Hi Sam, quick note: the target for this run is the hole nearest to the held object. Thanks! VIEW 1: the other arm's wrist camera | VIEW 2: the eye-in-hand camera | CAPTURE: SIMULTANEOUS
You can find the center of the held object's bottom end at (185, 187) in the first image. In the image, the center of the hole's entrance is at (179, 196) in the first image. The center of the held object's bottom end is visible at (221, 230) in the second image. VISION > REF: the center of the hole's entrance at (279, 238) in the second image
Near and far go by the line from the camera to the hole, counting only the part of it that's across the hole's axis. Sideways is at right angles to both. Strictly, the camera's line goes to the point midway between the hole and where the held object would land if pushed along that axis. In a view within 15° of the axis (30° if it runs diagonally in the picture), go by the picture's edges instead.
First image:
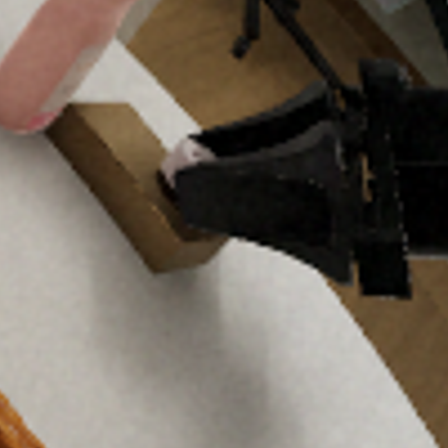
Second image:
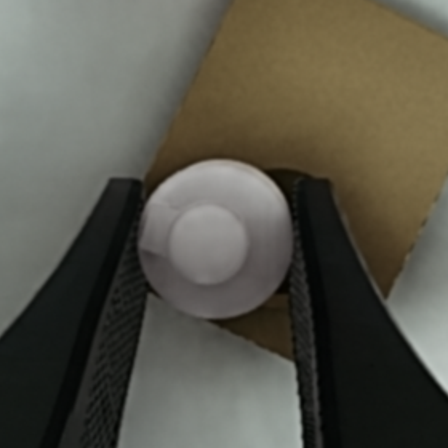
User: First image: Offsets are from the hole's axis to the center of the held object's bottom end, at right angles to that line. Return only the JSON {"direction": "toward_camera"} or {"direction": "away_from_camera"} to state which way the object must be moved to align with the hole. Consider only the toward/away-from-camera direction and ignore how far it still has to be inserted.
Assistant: {"direction": "away_from_camera"}

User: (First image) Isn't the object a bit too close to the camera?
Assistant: Yes
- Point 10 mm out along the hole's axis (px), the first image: (193, 181)
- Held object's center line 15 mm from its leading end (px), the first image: (206, 163)
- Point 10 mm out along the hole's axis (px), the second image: (279, 246)
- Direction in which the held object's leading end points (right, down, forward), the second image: [-0.03, 0.00, 1.00]
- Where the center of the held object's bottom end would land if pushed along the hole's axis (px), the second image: (225, 222)
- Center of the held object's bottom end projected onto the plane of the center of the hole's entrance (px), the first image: (171, 202)
